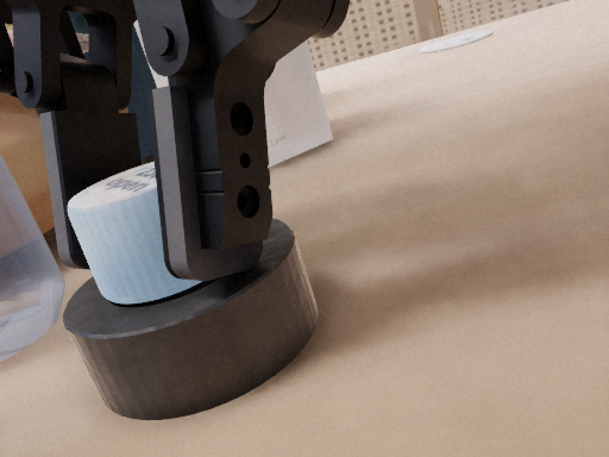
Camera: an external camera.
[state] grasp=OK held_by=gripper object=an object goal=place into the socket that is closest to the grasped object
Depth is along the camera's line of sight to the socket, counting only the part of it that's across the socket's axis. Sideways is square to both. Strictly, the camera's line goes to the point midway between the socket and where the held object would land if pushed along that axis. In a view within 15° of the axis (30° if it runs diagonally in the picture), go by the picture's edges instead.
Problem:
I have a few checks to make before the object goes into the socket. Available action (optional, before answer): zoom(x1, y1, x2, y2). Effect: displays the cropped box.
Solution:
zoom(20, 100, 360, 440)
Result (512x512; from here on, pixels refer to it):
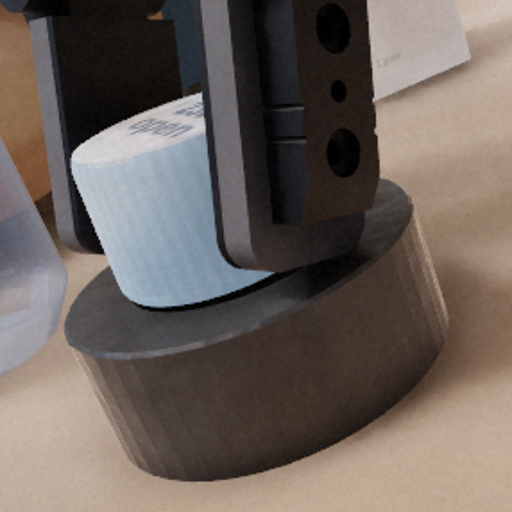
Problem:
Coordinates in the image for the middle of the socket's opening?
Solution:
[241, 249]
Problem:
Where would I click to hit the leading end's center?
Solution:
[229, 249]
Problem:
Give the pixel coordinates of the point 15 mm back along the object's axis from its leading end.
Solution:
[194, 163]
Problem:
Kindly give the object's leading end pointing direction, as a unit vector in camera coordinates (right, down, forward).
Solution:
[0.27, 0.89, 0.36]
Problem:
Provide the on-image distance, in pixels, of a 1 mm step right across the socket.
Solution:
6.4
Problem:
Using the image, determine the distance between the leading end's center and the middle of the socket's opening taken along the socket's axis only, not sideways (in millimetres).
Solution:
1
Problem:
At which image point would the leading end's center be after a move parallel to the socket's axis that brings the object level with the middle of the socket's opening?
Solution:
[232, 256]
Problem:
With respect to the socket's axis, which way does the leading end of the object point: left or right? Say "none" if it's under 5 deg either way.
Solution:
none
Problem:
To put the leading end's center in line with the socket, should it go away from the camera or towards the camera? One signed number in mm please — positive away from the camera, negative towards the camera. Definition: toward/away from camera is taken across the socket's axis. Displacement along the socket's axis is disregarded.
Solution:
1
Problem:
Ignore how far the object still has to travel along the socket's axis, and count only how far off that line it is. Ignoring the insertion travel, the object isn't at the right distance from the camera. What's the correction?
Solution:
Move it farther from the camera.
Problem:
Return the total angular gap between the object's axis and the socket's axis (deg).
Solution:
1
